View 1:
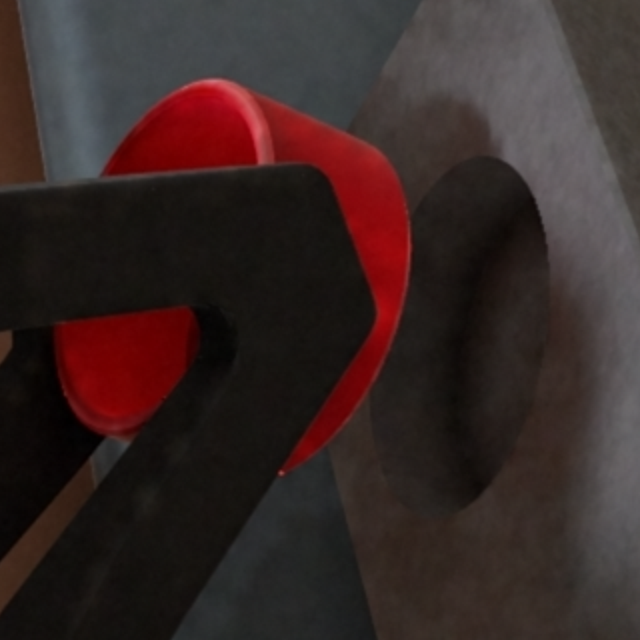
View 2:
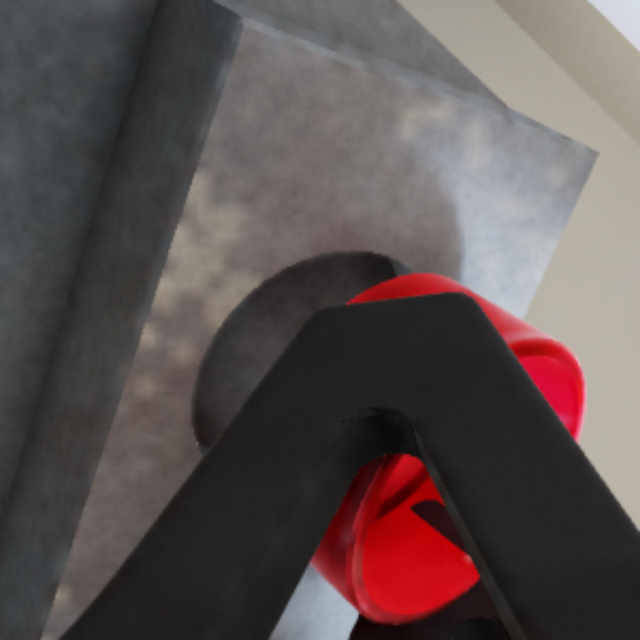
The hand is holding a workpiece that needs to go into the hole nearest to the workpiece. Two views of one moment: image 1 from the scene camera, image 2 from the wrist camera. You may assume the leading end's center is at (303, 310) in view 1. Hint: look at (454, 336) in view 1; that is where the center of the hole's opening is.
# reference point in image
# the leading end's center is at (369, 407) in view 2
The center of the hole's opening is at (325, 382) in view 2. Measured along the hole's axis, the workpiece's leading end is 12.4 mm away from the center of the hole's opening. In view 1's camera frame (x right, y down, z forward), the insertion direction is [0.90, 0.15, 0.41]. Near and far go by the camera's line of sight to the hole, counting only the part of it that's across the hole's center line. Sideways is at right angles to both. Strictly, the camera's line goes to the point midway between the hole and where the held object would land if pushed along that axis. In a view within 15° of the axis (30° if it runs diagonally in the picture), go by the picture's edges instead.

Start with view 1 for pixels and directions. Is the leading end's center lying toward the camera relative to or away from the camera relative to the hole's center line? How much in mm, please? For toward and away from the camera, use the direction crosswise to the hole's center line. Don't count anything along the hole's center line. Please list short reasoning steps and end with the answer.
View 1: leading end at (303, 310), hole at (454, 336)
View 2: leading end at (369, 407), hole at (325, 382)
Let g be the gap along the axis, d the offset away from view 1's camera, and s the offset downward in view 1
s ≈ 0.0 mm
In view 1 it looks 13.1 mm out along the axis: 0.88 g + 0.47 d = 13.1
In view 2 it looks 4.9 mm out along the axis: 0.66 g - 0.71 d - 0.22 s = 4.9
Solving: g = 12.4 mm, d = 4.6 mm
Final answer: Away, 4.6 mm

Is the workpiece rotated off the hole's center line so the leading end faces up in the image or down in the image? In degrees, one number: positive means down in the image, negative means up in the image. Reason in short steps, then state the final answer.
Leading end at (303, 310)
10 mm back along its center line: (209, 274)
If it were straight, that would be at (197, 292)
The difference has a component of 18.9 px up in the image
At about 11.9 px/mm, that's 18.9 / 11.9 = 1.6 mm
Its rear end leans asin(1.6 / 10) = 9° that way, so its leading end points down in the image
Final answer: +9

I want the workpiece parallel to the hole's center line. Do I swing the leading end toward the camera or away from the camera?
Toward

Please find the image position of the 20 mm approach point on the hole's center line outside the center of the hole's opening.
(245, 299)

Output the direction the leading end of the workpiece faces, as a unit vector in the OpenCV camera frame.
[0.80, 0.29, 0.53]

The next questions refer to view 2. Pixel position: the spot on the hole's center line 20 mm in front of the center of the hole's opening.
(420, 478)

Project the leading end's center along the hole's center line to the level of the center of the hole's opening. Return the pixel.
(312, 352)

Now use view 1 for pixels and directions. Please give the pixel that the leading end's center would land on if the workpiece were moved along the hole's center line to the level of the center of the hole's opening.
(430, 333)
